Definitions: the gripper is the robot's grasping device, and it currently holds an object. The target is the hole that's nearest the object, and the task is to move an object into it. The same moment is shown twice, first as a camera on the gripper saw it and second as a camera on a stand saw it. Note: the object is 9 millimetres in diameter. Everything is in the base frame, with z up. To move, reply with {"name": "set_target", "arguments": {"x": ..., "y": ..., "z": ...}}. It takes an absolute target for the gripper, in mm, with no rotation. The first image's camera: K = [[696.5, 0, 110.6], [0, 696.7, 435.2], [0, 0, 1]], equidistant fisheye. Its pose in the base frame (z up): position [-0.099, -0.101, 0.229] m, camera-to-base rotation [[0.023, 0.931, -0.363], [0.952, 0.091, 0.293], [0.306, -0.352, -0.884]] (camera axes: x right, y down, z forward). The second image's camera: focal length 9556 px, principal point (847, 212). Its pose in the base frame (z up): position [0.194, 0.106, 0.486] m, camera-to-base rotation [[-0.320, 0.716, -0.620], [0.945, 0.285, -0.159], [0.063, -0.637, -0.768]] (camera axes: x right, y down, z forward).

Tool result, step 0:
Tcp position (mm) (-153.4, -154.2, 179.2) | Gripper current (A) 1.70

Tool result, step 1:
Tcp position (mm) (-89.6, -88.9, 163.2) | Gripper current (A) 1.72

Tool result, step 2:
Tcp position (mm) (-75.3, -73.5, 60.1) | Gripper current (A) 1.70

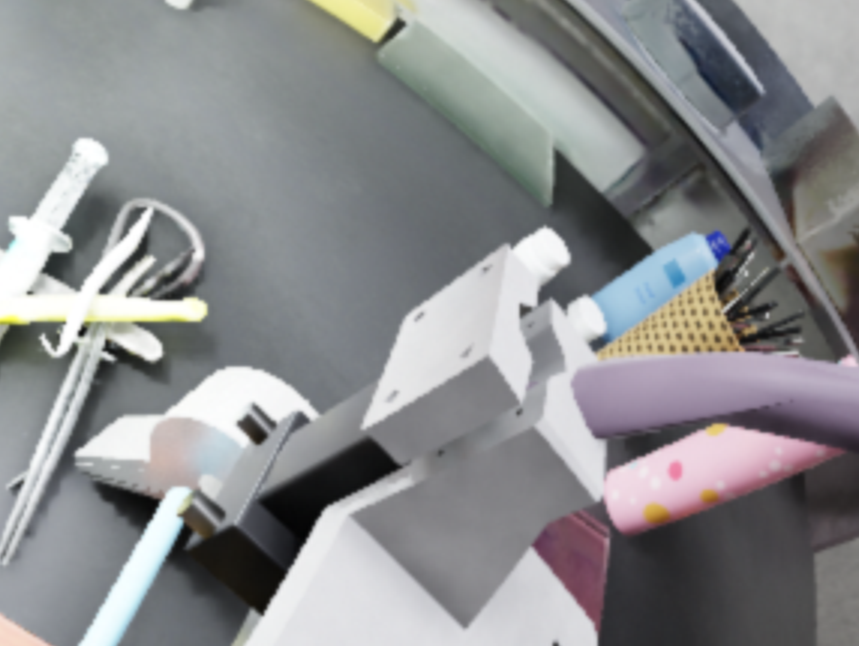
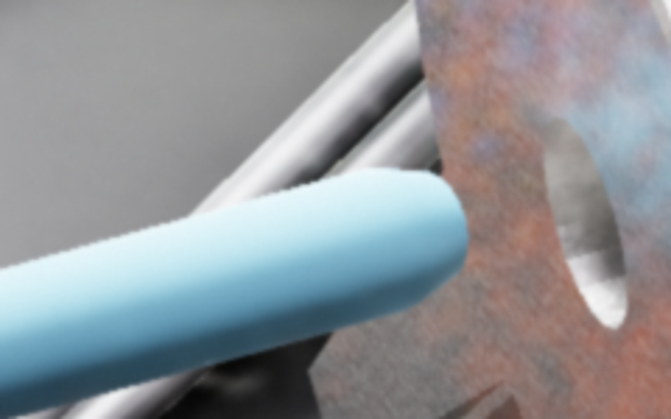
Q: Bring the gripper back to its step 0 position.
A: {"name": "set_target", "arguments": {"x": -153.4, "y": -154.2, "z": 179.2}}
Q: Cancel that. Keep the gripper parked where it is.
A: {"name": "set_target", "arguments": {"x": -75.3, "y": -73.5, "z": 60.1}}
